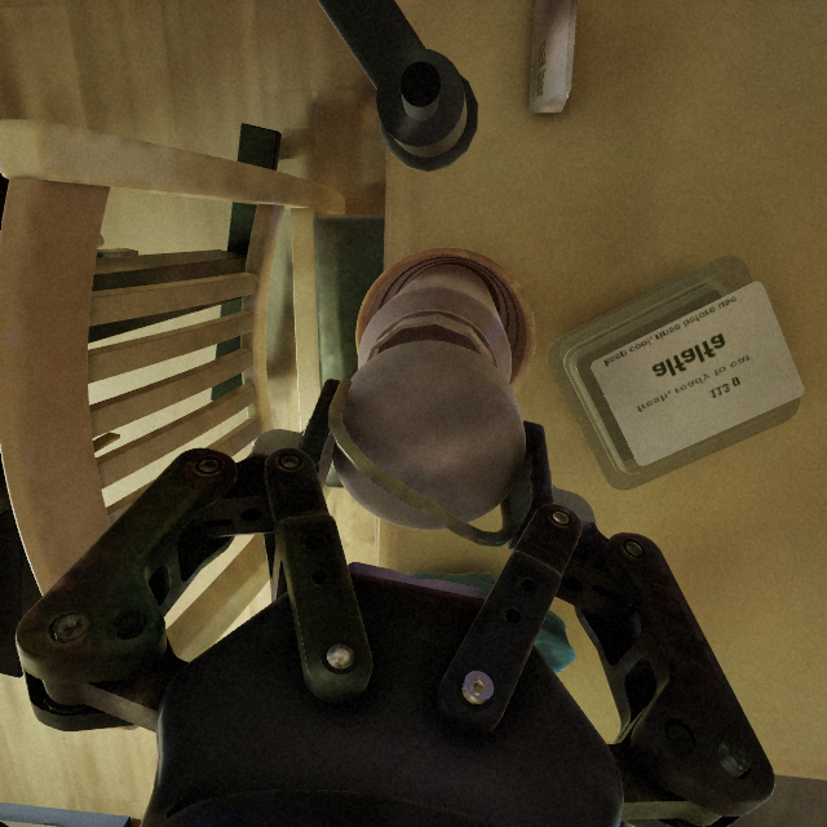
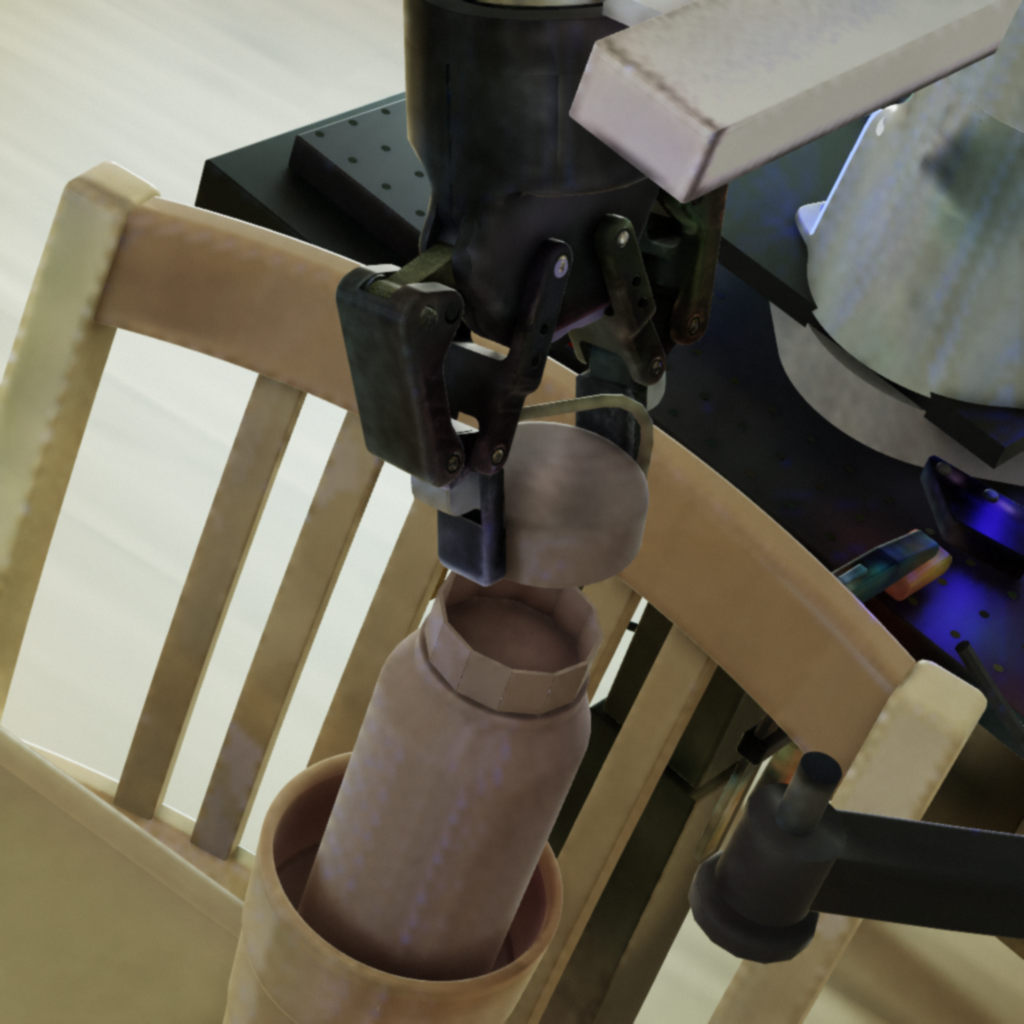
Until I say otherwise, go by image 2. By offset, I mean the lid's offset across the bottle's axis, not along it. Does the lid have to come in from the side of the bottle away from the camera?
No

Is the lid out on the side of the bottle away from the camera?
No

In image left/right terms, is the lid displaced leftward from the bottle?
Yes

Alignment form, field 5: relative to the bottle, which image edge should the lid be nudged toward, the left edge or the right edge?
Right edge

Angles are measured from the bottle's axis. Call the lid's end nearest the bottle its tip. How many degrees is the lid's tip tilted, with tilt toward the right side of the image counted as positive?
10°

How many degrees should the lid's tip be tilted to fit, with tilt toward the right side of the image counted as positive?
-10°
